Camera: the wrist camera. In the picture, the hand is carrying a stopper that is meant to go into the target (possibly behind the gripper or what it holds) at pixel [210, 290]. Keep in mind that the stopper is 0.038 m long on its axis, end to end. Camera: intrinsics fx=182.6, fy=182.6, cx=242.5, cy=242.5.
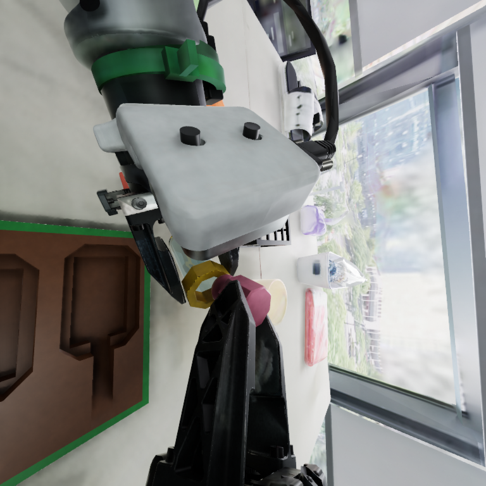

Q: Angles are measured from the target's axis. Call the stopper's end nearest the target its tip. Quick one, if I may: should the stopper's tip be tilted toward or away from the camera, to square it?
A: Toward
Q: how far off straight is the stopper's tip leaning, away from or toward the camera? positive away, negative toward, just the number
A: +8°
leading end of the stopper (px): [221, 286]
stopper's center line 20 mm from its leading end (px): [238, 297]
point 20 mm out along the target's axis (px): [221, 309]
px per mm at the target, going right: 1.4
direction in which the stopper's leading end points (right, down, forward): [-0.66, -0.19, 0.72]
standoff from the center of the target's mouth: 3.1 mm
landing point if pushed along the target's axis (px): [219, 284]
